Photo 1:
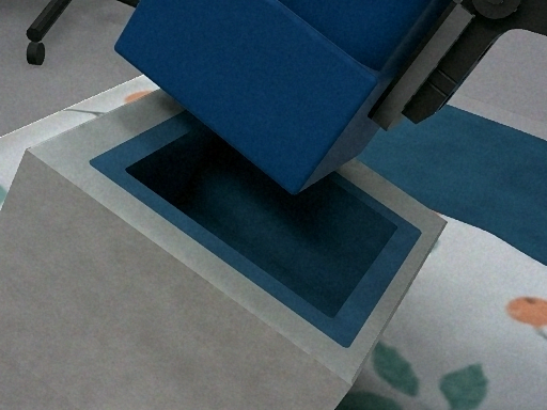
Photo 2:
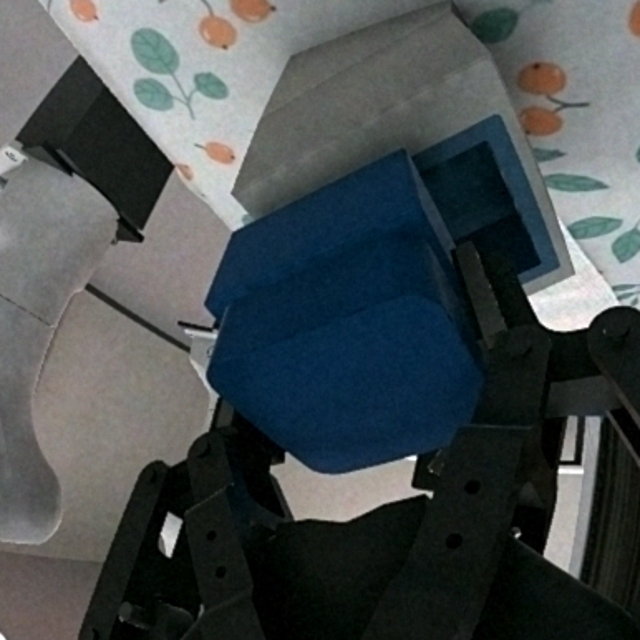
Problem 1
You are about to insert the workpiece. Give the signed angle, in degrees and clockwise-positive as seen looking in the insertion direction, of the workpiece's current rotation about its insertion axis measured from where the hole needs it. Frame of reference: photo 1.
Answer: +2.7°

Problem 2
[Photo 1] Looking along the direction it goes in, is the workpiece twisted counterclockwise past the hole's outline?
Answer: No.

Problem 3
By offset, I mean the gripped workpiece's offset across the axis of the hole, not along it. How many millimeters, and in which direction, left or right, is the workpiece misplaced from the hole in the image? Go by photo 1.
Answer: 20.0 mm, left

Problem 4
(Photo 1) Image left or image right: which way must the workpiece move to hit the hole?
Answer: Image right

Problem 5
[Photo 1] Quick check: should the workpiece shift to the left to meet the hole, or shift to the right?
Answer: It should shift to the right.

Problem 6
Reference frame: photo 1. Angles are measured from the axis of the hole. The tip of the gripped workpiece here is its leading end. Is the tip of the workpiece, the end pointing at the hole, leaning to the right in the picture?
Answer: No

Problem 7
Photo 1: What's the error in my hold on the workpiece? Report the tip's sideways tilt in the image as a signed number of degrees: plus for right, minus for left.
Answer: -4.5°

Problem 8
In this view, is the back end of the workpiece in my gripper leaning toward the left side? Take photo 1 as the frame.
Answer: No

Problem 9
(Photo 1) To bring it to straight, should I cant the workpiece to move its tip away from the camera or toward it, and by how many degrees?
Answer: Tip away from the camera, 5.4°

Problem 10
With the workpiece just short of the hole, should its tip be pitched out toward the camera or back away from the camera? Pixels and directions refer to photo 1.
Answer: Back away from the camera

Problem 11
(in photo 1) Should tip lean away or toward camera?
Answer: away

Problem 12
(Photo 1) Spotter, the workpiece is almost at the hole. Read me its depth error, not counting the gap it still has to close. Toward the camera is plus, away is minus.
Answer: -21.3 mm
